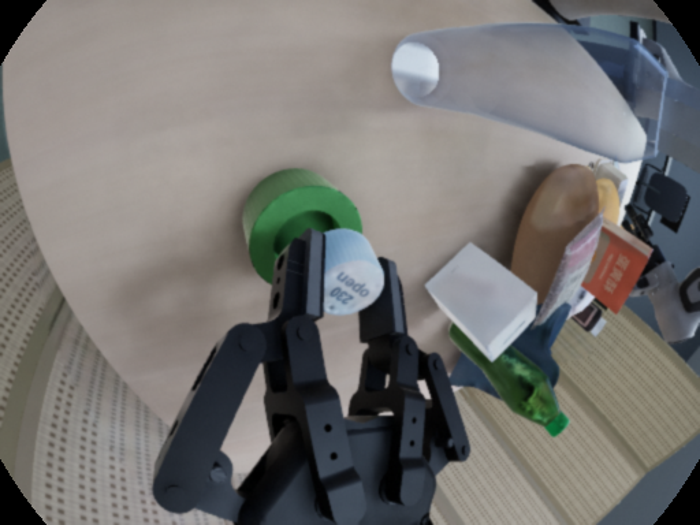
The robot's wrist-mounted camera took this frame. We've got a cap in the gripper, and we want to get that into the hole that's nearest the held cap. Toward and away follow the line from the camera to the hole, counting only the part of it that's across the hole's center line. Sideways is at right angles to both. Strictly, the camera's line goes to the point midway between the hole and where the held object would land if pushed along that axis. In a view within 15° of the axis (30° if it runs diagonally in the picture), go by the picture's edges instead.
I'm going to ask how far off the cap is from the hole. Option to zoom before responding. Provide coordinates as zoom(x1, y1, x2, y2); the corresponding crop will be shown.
zoom(240, 170, 400, 330)
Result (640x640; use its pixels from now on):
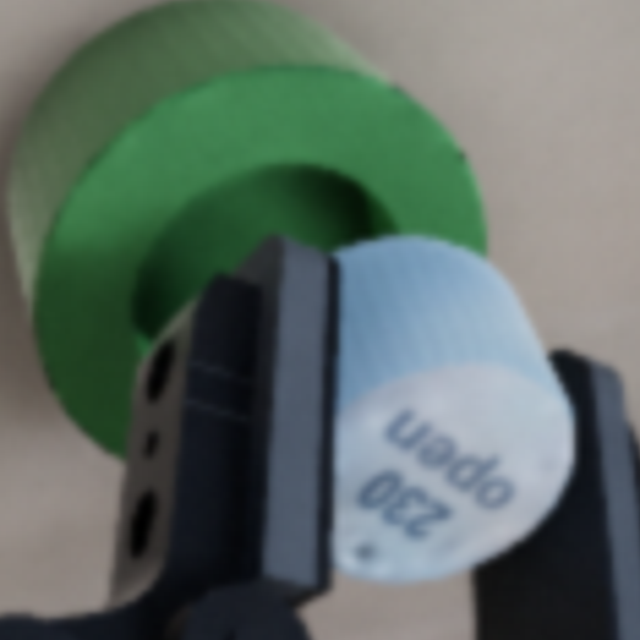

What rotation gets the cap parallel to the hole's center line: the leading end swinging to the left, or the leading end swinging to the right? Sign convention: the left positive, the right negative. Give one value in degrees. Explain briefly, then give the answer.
Leading end at [384, 354]
20 mm back along its center line: [429, 469]
If it were straight, that would be at [456, 452]
The difference has a component of 32.1 px to the left
At about 9.46 px/mm, that's 32.1 / 9.46 = 3.4 mm
Its rear end leans asin(3.4 / 20) = 10° that way, so its leading end points to the right
So: 10
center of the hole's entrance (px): [273, 296]
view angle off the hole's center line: 34°
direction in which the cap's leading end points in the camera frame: [-0.27, -0.61, 0.74]
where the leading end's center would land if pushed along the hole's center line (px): [324, 272]
